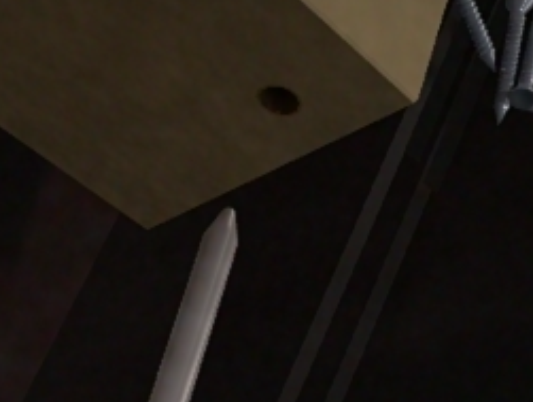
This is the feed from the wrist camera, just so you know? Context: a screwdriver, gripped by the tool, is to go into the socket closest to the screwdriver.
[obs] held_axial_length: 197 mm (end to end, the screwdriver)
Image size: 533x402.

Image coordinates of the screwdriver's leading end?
(229, 212)

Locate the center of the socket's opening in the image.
(279, 100)

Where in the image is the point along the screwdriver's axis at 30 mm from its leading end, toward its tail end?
(177, 371)

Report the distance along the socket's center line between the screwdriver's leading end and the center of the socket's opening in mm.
23.4 mm

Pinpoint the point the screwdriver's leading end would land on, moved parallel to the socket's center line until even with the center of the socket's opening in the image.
(273, 80)

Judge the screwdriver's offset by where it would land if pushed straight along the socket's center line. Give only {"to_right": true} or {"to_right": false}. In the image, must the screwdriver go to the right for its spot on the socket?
{"to_right": true}

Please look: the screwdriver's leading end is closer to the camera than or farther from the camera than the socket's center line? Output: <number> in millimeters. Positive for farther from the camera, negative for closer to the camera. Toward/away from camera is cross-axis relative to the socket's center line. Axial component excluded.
-4.1

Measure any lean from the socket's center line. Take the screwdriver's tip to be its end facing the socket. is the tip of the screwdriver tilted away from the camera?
yes

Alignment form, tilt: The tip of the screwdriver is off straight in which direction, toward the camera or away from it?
The tip is off straight by 13° away from the camera.
